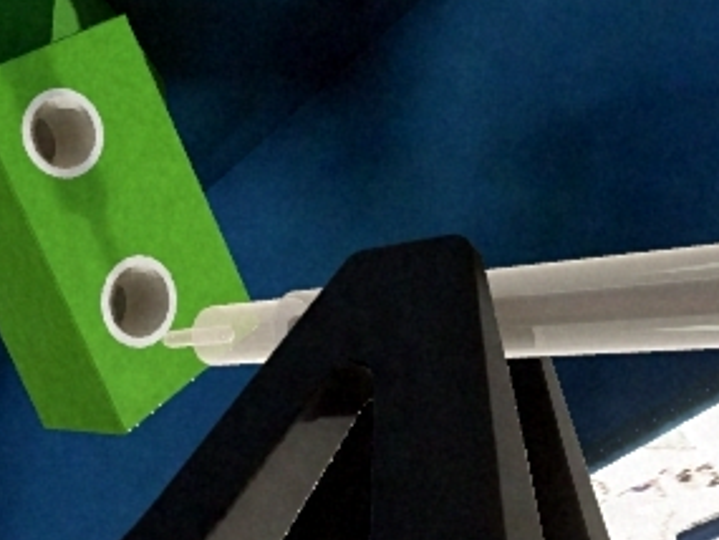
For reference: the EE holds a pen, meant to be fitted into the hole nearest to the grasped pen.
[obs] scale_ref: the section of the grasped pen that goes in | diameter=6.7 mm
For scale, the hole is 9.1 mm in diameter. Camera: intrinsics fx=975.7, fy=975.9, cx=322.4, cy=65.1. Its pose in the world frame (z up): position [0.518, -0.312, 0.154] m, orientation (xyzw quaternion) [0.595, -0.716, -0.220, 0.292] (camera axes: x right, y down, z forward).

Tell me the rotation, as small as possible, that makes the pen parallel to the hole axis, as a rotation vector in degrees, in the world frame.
[-3, 0, 3]
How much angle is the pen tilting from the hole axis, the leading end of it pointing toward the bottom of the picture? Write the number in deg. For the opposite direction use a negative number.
2
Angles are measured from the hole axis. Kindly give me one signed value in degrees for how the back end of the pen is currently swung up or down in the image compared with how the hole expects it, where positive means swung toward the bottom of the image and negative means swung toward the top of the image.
-2°
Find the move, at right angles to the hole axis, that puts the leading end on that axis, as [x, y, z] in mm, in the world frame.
[3.8, 0.5, -3.5]
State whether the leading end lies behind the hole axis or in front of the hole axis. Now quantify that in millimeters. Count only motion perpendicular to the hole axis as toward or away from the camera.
Behind, 1.8 mm
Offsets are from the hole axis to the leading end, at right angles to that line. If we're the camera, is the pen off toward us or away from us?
away from us
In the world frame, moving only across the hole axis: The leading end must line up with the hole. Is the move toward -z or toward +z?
-z
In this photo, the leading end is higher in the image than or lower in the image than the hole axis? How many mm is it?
Lower, 4.9 mm
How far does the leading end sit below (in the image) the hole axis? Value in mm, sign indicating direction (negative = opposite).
4.9
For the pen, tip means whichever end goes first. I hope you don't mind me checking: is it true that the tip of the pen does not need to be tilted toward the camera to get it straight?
Yes
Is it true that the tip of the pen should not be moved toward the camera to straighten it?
Yes
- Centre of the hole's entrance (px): (140, 301)
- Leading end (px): (165, 339)
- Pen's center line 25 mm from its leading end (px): (313, 327)
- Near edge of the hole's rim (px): (108, 302)
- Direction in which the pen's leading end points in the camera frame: [-0.75, 0.23, 0.62]
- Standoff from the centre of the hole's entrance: 2.9 mm
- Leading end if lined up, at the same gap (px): (153, 299)
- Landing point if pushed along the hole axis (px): (152, 339)
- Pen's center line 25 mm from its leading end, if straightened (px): (301, 335)
